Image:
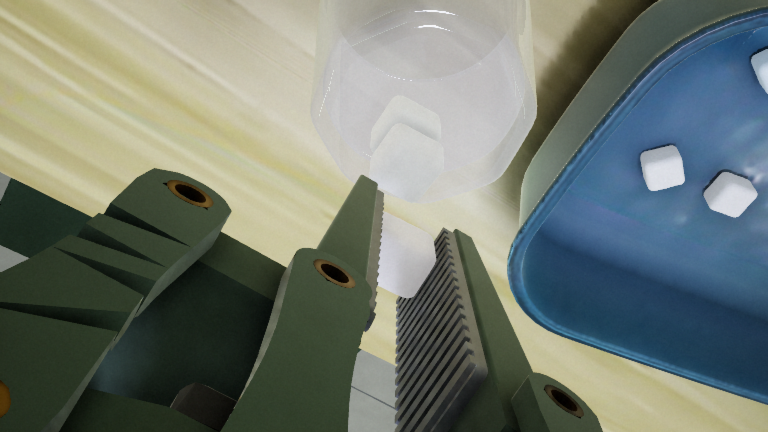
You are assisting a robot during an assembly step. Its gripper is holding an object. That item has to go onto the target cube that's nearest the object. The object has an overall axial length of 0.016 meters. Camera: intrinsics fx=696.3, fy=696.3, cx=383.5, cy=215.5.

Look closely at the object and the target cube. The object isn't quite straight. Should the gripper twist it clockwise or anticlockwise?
clockwise
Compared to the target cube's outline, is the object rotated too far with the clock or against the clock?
against
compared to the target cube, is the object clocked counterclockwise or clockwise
counterclockwise
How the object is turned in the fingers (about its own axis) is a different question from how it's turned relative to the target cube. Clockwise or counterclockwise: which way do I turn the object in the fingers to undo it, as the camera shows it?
clockwise
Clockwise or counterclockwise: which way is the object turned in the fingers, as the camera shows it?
counterclockwise
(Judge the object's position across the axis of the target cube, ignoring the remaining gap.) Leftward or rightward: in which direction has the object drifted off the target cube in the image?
Leftward
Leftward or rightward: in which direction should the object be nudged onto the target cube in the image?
Rightward
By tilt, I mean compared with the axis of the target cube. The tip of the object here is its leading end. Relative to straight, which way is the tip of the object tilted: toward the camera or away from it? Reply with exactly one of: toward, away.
away
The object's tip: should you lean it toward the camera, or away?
toward
